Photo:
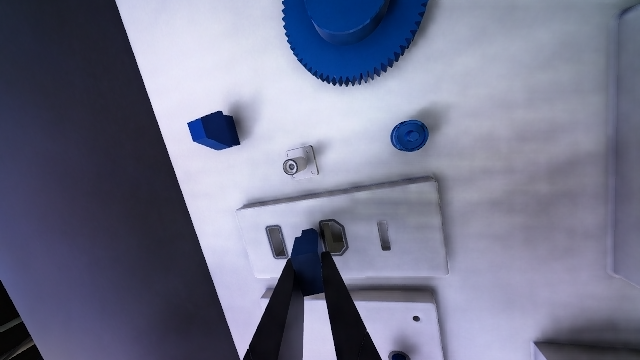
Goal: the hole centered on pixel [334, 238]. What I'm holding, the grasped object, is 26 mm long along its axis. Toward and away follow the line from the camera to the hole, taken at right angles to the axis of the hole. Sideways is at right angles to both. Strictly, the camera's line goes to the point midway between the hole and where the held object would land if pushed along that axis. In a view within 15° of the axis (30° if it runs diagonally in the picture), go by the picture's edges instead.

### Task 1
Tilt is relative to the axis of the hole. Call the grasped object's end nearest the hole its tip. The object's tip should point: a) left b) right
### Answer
b
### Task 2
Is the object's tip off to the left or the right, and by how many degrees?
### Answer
The left, 15°
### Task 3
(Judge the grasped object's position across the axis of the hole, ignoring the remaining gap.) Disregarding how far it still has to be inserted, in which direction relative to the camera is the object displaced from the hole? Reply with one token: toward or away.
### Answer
away
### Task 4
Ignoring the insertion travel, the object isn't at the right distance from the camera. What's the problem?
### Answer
It's too far from the camera.
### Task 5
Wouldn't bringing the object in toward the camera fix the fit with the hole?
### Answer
Yes
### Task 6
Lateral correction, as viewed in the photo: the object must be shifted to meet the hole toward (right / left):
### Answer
Right
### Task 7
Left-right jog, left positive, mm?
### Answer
-9.9 mm
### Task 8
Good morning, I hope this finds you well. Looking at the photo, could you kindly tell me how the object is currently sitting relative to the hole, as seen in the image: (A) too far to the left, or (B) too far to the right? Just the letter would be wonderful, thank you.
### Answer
A
